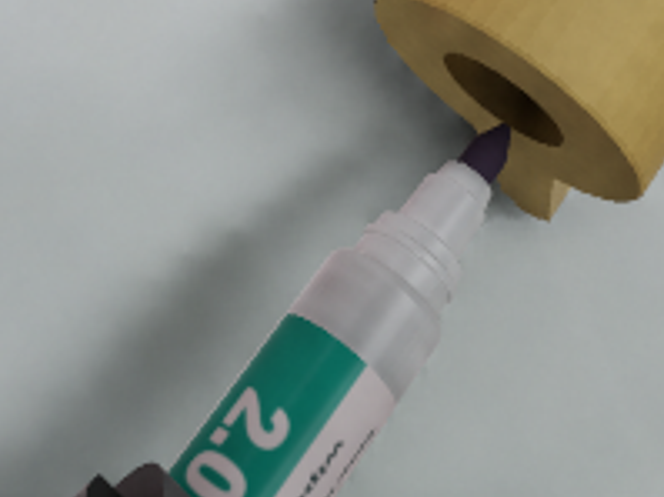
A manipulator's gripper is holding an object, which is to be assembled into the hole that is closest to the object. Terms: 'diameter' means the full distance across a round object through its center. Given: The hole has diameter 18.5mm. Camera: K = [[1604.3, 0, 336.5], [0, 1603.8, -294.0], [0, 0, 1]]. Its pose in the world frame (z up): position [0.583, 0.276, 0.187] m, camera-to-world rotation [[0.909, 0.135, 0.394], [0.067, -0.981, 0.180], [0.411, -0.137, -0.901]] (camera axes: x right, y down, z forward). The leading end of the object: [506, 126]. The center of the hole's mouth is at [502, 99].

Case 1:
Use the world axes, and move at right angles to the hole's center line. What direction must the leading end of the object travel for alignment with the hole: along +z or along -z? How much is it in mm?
-z, 0.8 mm
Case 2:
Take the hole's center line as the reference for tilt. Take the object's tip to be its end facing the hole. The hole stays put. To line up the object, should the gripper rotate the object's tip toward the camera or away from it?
Rotate the tip 9° toward the camera.
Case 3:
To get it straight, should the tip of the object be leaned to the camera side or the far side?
Lean it 9° to the camera side.
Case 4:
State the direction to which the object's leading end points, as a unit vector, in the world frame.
[0.66, 0.74, -0.13]
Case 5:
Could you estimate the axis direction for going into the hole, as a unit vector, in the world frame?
[0.60, 0.80, 0.00]
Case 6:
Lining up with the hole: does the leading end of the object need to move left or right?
left
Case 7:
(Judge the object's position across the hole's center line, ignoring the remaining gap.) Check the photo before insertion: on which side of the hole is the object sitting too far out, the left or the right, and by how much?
The right, 2.4 mm
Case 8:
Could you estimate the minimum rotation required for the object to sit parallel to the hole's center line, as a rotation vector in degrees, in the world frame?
[6, -4, 5]
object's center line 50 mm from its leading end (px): [264, 465]
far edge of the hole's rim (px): [492, 114]
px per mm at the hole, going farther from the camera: 2.1
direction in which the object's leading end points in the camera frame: [0.59, -0.62, 0.51]
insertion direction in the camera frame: [0.60, -0.70, 0.38]
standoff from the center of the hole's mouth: 2.4 mm
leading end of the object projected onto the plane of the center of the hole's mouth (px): [517, 111]
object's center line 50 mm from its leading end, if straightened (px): [264, 474]
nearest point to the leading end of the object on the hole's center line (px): [492, 114]
